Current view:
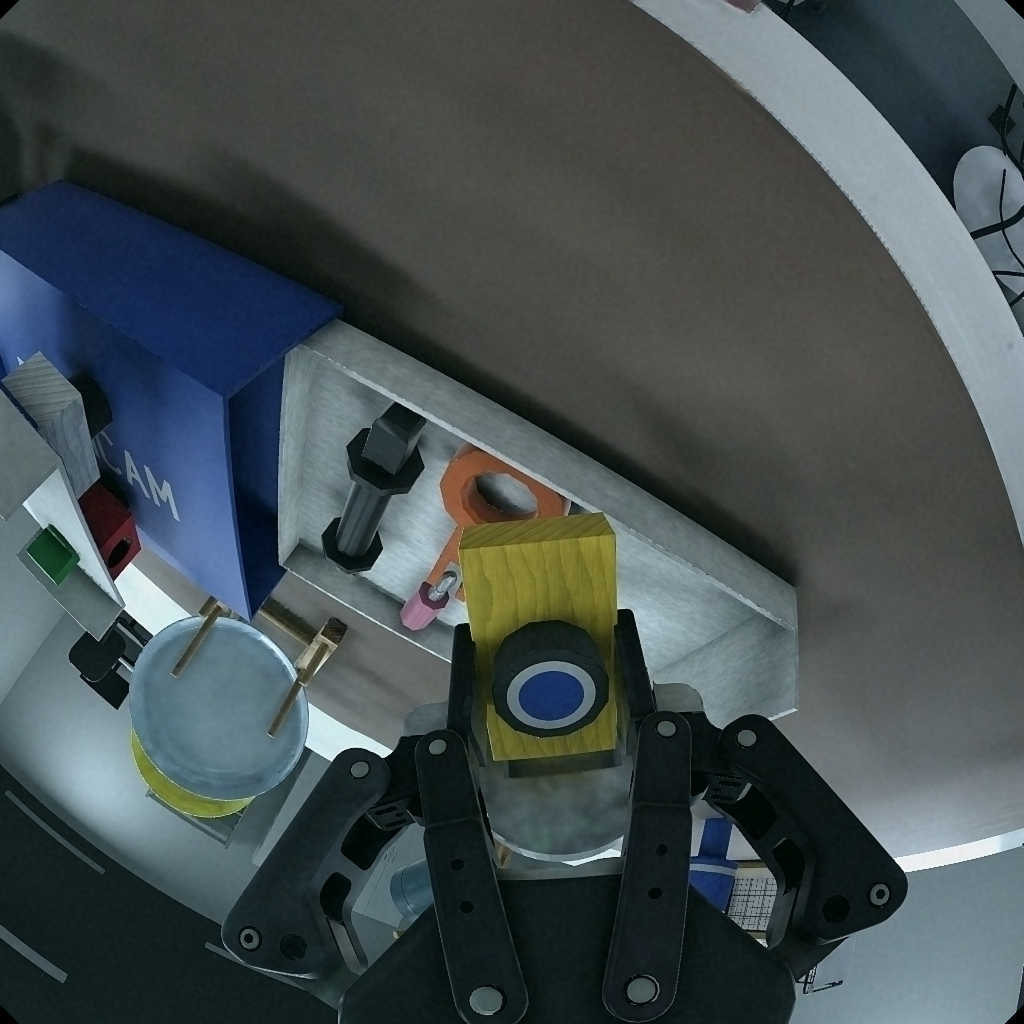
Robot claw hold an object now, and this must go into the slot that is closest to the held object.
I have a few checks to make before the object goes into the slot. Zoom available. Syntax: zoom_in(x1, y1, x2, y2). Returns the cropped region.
zoom_in(350, 480, 730, 860)
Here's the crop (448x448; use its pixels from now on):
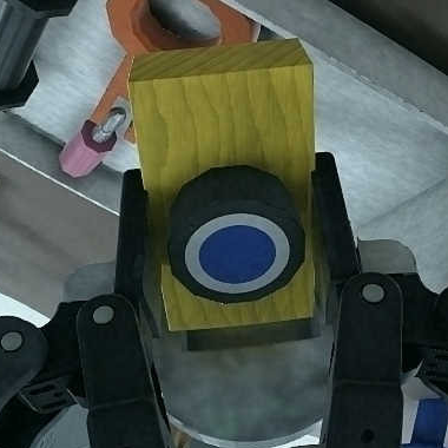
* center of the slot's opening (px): (248, 316)
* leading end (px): (239, 304)
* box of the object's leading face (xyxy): [169, 276, 313, 332]
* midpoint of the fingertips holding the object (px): (231, 183)
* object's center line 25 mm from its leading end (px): (234, 238)
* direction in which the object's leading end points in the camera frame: [0.10, 0.95, 0.31]
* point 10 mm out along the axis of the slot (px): (248, 305)
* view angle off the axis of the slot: 19 degrees
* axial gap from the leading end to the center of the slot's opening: 7 mm
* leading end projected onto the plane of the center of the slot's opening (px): (240, 311)
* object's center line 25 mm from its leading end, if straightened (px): (236, 270)

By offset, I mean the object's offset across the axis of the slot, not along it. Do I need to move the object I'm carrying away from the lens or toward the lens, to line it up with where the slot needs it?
I need to move it toward the lens.

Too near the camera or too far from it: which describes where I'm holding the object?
Too far from it.

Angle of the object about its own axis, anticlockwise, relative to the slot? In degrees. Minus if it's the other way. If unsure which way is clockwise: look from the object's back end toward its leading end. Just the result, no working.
0

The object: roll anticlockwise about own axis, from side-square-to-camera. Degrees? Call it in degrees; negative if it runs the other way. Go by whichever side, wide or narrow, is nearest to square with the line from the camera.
1

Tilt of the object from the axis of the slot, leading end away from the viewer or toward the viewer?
toward

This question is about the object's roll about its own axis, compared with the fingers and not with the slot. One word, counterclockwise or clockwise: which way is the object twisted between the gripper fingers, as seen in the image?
counterclockwise

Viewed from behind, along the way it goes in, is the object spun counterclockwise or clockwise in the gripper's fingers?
counterclockwise

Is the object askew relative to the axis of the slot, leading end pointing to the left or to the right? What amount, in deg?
0 degrees
